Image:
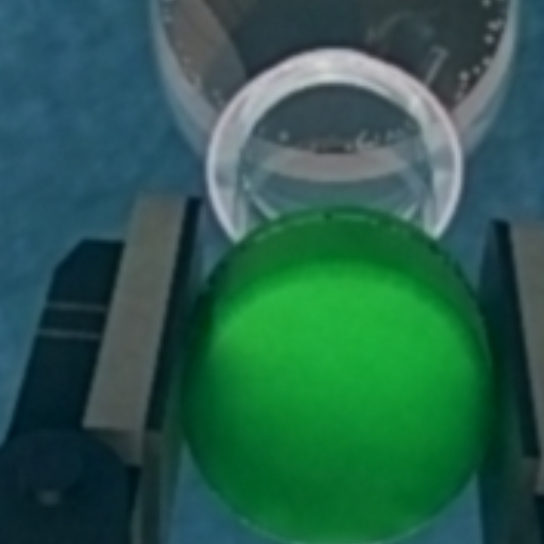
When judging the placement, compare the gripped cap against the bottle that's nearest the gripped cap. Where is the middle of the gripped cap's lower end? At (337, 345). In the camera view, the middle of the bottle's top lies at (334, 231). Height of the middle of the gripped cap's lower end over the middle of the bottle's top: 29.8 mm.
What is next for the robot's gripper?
Tilt the gripped cap's back end 9° farther from the camera, pivoting on its leading end. Shift the gripped cap 2 mm farther from the camera. Then push it straight on.
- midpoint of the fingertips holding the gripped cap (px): (340, 315)
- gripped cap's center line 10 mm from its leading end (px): (337, 384)
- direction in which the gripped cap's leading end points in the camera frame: [-0.02, -0.23, 0.97]
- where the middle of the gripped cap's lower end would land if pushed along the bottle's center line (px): (337, 218)
